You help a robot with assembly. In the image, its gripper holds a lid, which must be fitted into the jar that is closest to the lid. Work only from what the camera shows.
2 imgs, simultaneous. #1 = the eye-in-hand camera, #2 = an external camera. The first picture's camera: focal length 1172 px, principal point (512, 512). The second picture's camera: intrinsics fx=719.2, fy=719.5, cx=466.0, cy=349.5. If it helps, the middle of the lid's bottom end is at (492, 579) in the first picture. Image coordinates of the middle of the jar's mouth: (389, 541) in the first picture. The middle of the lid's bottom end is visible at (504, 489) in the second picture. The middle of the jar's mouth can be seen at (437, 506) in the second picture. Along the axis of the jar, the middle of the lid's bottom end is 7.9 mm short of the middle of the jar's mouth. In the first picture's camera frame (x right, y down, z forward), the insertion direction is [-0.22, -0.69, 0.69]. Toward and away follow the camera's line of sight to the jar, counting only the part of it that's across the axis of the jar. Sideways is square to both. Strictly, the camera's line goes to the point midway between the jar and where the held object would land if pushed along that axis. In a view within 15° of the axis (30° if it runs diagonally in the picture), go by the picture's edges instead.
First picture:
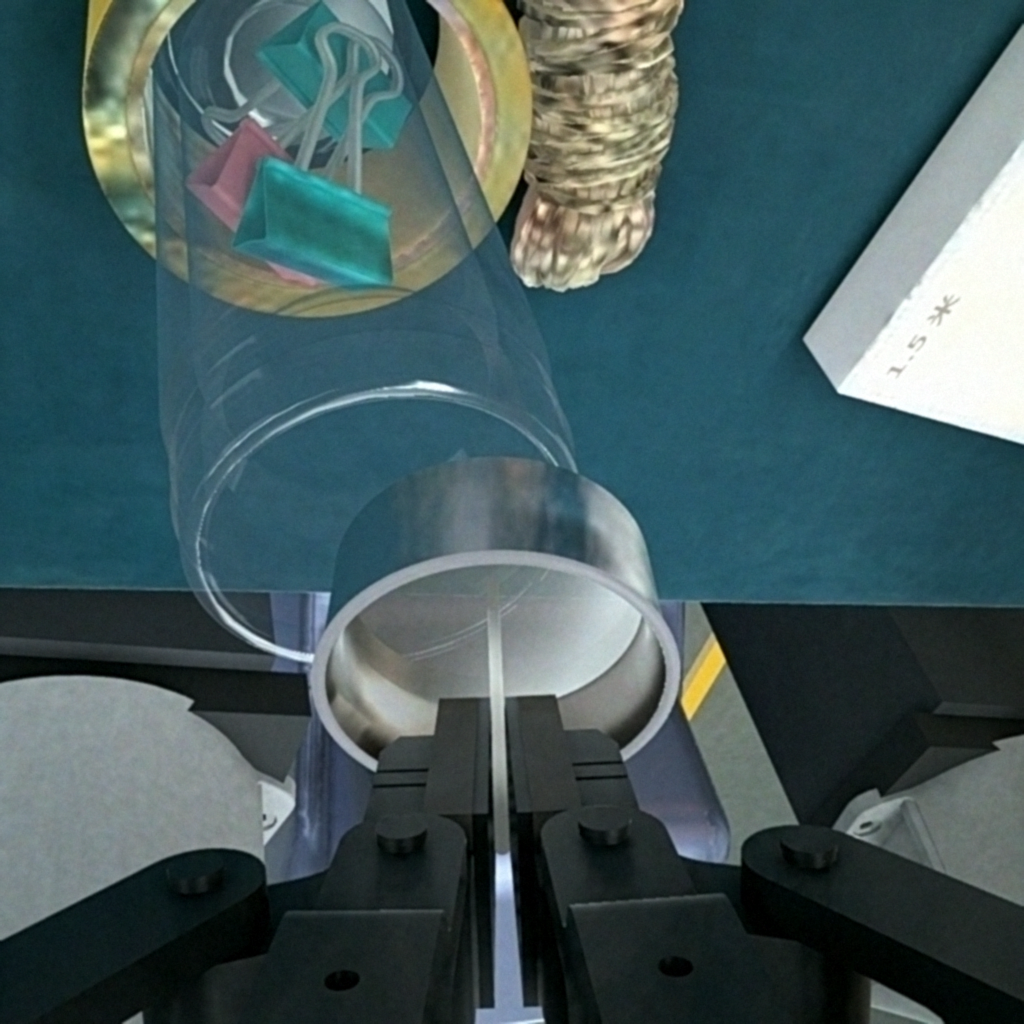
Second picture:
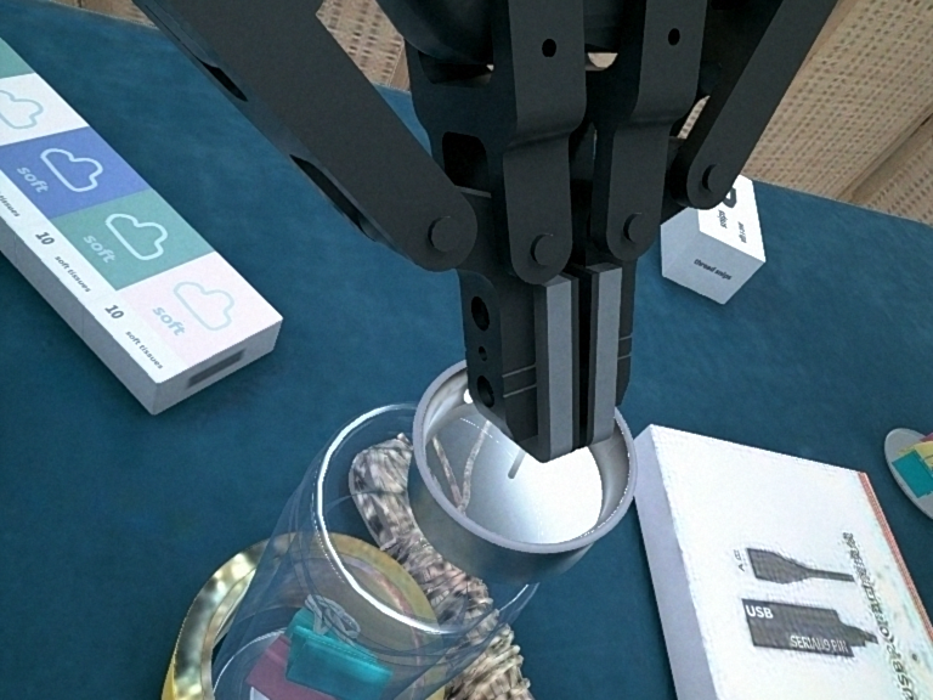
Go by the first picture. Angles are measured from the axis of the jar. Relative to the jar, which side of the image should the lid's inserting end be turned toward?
Left

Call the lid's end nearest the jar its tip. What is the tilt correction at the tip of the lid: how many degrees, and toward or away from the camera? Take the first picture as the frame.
6° toward the camera

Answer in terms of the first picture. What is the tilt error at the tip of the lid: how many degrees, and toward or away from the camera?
6° away from the camera

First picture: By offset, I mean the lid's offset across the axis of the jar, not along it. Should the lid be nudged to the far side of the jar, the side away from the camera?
No

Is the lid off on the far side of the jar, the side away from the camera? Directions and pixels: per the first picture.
Yes
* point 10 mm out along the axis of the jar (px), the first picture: (399, 589)
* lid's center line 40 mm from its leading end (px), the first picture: (500, 800)
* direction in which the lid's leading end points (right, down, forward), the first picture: [-0.04, -0.65, 0.76]
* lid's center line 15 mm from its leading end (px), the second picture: (519, 457)
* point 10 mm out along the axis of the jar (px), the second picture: (452, 486)
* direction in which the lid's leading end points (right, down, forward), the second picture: [-0.19, 0.63, 0.76]
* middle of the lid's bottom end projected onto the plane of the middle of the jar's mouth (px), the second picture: (491, 504)
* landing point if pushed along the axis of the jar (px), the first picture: (481, 542)

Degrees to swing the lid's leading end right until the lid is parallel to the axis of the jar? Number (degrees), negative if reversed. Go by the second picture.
-9

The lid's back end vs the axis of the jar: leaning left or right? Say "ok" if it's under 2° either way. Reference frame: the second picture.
left

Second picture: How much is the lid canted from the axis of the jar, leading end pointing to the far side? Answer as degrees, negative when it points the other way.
7

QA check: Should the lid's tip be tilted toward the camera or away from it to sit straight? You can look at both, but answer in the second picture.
The tip should be tilted 7° toward the camera.
